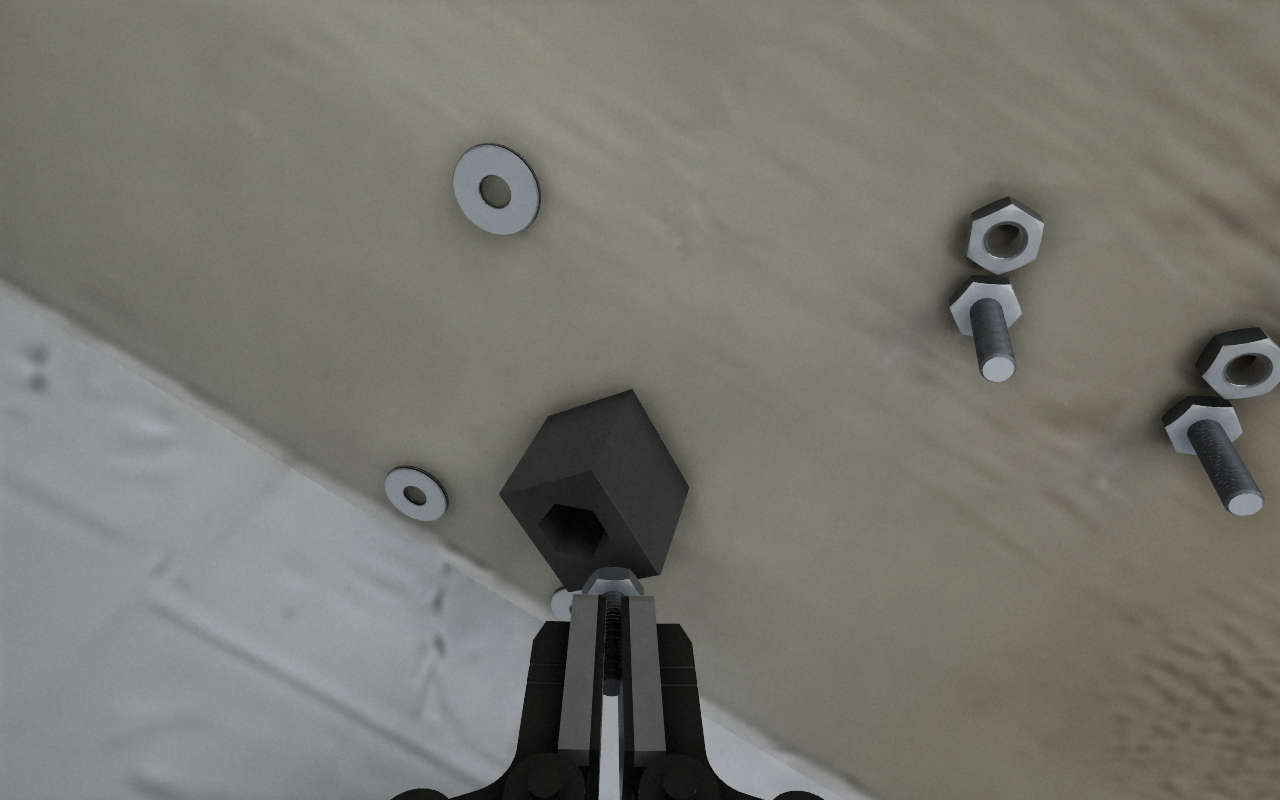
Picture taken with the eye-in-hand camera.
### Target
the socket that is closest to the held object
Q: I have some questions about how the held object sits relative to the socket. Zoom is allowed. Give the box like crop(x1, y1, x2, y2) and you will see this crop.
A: crop(510, 450, 780, 720)
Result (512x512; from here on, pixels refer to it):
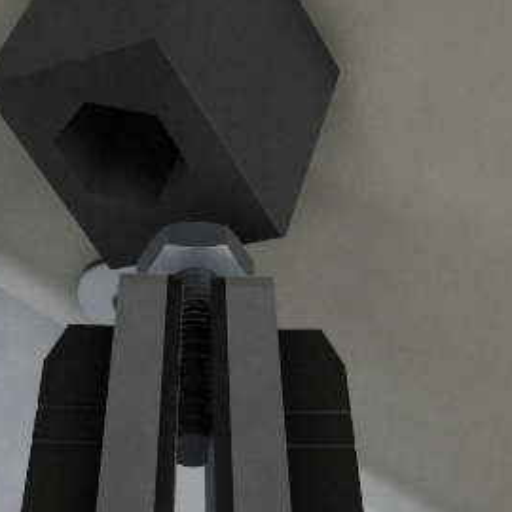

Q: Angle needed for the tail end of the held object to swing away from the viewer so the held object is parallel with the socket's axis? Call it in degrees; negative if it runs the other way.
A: 9

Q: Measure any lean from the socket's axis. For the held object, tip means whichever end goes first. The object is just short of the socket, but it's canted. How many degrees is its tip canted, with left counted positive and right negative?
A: +14°

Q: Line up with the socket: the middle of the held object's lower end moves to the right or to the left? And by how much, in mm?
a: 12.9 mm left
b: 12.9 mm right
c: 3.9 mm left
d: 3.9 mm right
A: a
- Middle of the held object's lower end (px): (195,259)
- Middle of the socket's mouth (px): (121,154)
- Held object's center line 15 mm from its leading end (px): (194,360)
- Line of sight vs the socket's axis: 48 degrees
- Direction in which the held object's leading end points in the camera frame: [-0.02, -0.51, 0.86]
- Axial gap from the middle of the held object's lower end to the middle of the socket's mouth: 9.8 mm
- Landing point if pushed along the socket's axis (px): (218,199)
